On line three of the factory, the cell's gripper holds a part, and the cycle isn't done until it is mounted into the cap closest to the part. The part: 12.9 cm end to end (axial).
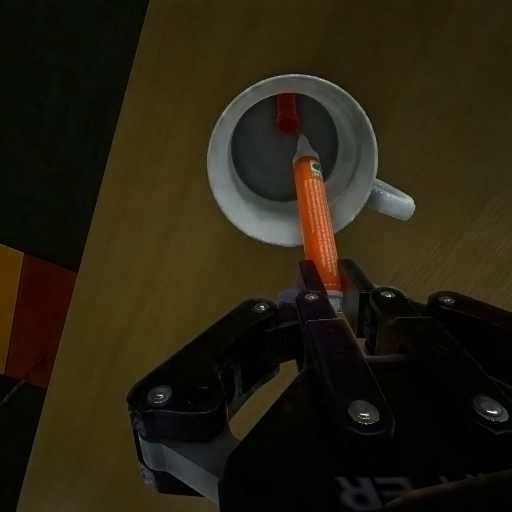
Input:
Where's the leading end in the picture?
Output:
[301, 134]

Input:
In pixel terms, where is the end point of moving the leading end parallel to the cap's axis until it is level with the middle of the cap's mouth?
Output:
[300, 125]

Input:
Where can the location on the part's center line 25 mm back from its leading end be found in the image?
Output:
[305, 160]

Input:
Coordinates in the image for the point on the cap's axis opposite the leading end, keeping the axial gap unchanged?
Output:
[288, 135]

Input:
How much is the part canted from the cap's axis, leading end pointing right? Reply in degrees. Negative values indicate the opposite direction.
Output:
-2

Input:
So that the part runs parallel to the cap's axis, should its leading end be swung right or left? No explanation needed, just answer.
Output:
Right

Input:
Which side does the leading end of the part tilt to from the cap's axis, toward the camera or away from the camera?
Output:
Away

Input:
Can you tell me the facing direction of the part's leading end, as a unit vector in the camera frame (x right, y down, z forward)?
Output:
[-0.03, -0.83, 0.55]

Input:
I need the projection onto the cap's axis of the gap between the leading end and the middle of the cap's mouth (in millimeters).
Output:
9 mm

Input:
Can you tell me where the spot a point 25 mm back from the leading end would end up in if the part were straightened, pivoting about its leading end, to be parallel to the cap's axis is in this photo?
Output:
[304, 164]

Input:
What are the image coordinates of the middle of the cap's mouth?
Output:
[288, 125]
